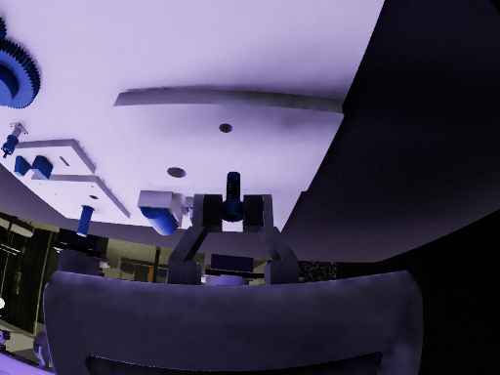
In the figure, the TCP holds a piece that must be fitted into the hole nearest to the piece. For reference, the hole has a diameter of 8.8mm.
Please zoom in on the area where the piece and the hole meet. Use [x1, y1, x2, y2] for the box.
[180, 80, 310, 210]
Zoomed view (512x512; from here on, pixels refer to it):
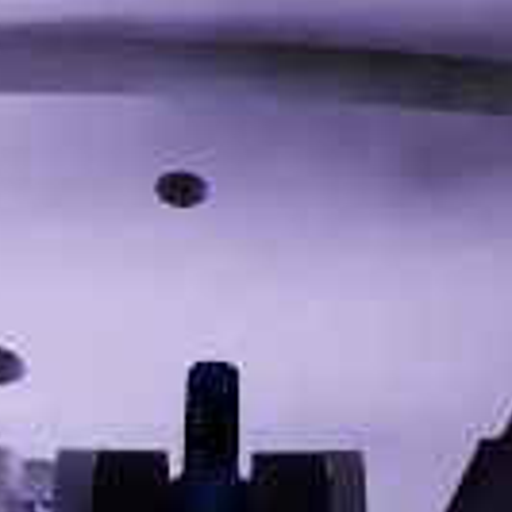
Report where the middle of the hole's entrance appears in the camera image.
(182, 190)
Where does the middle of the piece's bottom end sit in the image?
(213, 373)
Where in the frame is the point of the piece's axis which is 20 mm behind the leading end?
(209, 490)
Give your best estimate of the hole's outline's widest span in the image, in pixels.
53 px
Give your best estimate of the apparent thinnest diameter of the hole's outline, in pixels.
35 px
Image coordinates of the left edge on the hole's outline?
(155, 188)
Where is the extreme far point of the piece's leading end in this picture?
(211, 389)
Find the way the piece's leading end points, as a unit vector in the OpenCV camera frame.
[-0.01, -0.83, 0.55]
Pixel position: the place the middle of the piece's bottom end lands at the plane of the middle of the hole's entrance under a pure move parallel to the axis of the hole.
(224, 201)
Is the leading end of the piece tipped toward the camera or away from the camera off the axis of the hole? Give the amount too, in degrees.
Away, 5 deg
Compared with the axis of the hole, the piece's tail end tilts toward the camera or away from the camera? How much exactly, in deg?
Toward, 5 deg
